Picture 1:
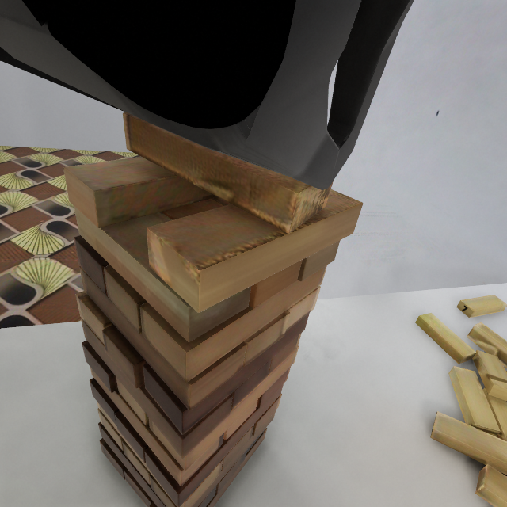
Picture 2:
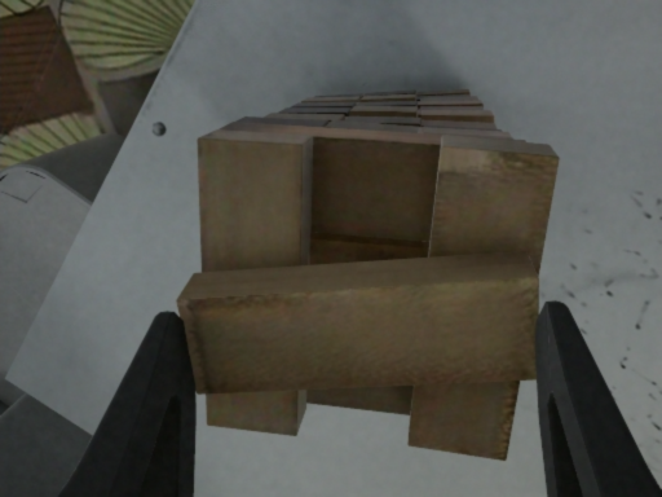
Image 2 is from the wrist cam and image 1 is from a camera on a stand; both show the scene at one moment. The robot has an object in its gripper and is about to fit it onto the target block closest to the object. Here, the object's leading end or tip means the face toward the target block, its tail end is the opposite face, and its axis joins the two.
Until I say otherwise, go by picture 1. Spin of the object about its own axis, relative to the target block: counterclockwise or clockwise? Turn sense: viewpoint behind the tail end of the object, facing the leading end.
counterclockwise
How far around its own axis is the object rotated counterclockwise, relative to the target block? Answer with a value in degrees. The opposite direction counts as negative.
8
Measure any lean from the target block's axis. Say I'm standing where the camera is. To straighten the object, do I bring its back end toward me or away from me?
Away
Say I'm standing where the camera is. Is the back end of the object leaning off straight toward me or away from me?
Toward
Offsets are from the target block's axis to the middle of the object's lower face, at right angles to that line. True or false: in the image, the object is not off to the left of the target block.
True
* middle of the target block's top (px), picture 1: [213, 218]
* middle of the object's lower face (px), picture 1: [219, 176]
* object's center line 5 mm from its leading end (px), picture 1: [221, 162]
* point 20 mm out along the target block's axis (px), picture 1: [217, 164]
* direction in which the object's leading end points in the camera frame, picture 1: [-0.14, 0.78, 0.61]
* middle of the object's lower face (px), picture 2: [359, 309]
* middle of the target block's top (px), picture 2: [366, 287]
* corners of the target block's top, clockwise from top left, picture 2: [309, 237], [428, 247], [420, 336], [307, 325]
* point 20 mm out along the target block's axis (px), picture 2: [356, 325]
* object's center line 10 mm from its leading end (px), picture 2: [357, 333]
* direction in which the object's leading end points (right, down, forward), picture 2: [0.09, -0.38, 0.92]
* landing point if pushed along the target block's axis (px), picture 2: [366, 281]
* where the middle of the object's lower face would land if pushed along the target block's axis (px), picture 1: [216, 217]
